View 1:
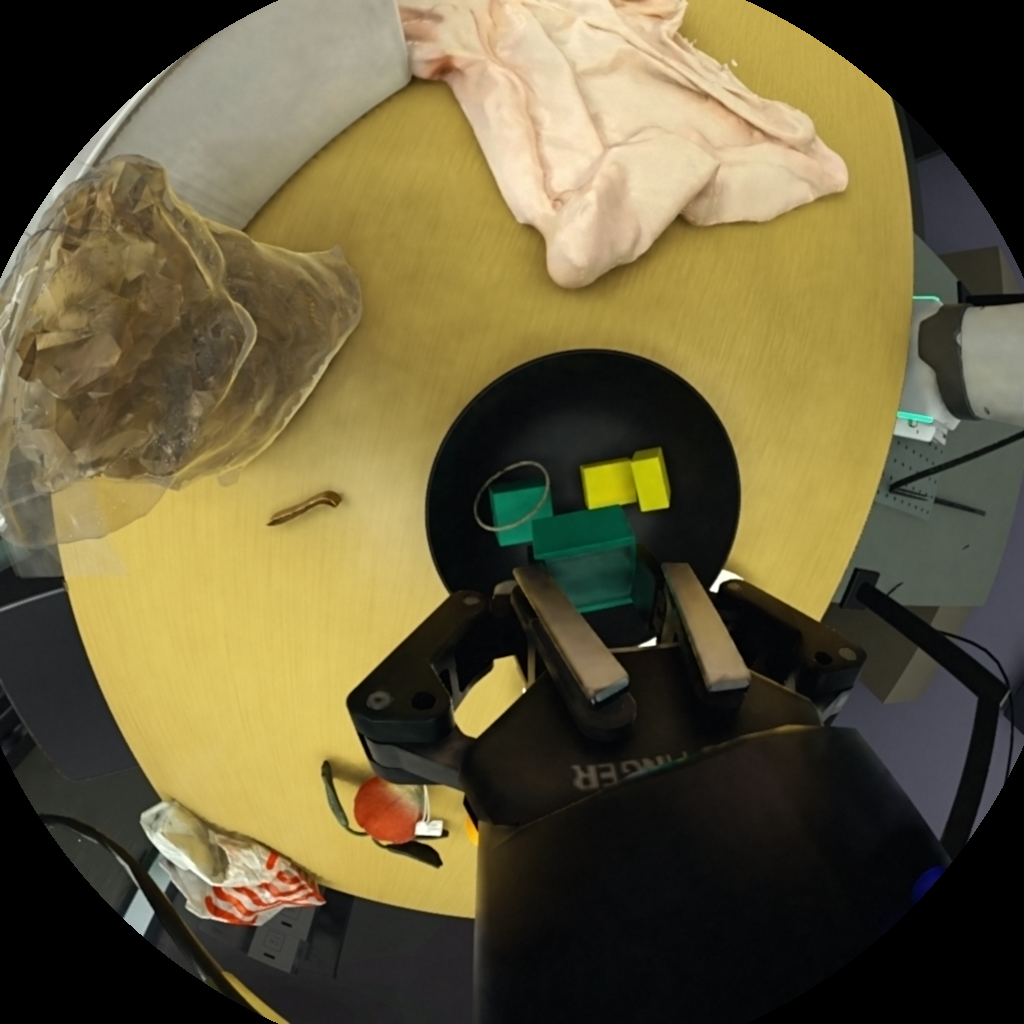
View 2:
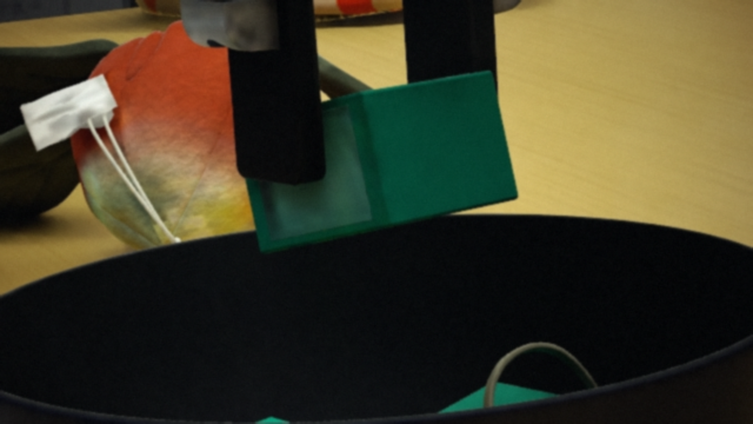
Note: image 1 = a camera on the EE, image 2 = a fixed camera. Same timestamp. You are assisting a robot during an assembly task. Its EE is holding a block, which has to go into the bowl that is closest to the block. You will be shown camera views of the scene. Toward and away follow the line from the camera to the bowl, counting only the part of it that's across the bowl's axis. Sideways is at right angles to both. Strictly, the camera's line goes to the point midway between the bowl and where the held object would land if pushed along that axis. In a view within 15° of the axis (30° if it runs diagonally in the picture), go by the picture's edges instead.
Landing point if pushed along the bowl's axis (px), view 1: (575, 533)
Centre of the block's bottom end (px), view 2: (390, 226)
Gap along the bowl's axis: 13.4 mm
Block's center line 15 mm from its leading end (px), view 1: (585, 563)
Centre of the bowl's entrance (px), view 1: (596, 523)
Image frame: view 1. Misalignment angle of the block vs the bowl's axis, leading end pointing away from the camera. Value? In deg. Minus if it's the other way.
-12
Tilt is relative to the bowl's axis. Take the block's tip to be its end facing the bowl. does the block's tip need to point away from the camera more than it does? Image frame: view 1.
yes
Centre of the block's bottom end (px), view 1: (580, 543)
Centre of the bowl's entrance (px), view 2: (371, 304)
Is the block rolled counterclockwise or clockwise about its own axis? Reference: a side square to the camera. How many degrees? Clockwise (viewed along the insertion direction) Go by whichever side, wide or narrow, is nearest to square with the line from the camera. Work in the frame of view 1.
5° clockwise
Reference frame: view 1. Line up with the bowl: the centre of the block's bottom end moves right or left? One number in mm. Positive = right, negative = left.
11.4
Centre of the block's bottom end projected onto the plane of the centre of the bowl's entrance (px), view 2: (395, 291)
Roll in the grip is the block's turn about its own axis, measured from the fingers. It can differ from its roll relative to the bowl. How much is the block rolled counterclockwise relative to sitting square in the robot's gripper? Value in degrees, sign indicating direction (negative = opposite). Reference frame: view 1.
11
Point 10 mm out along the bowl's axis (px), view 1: (600, 530)
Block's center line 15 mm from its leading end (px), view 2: (375, 154)
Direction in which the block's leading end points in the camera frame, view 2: [0.21, 0.98, 0.00]
